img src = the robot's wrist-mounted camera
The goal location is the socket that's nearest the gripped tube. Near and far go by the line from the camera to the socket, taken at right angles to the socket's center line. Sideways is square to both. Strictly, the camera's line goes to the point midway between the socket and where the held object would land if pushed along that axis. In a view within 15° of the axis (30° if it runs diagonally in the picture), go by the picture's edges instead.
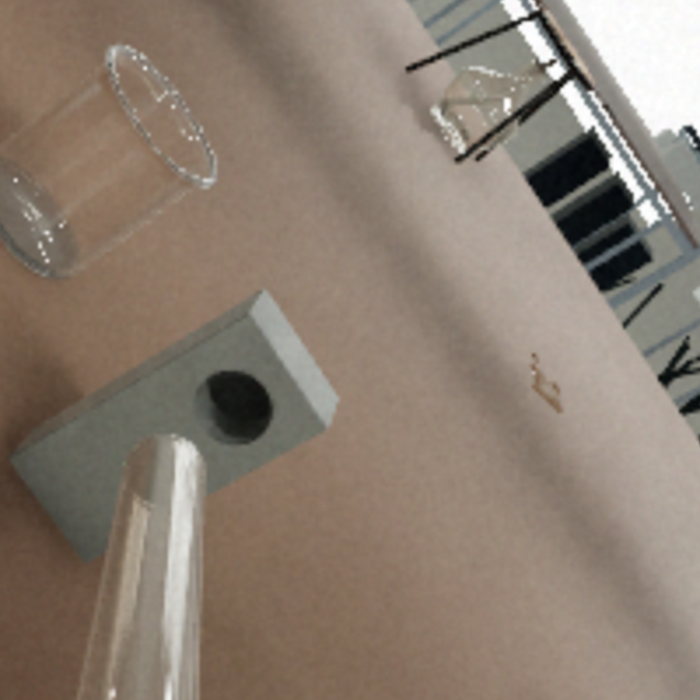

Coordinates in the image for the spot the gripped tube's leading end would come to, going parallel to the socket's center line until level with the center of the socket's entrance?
(196, 418)
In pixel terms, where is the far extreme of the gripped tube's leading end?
(146, 506)
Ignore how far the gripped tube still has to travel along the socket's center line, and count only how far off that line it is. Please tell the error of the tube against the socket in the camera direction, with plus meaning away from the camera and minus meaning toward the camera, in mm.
+7.1 mm
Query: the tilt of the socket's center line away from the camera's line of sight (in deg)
24.0 deg
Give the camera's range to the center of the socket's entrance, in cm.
33.4 cm
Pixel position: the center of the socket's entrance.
(232, 408)
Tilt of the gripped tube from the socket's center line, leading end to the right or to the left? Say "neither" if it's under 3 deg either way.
Left
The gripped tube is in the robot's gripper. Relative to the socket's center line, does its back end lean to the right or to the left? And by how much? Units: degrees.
Right, 8.0 deg
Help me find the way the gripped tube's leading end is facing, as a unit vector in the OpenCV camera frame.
[-0.02, -0.28, 0.96]
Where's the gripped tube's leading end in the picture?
(164, 472)
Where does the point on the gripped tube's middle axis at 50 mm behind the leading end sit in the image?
(154, 559)
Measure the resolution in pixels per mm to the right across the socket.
4.2
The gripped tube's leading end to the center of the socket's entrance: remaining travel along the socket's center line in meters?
0.0322 m
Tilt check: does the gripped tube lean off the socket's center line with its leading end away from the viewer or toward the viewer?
Away
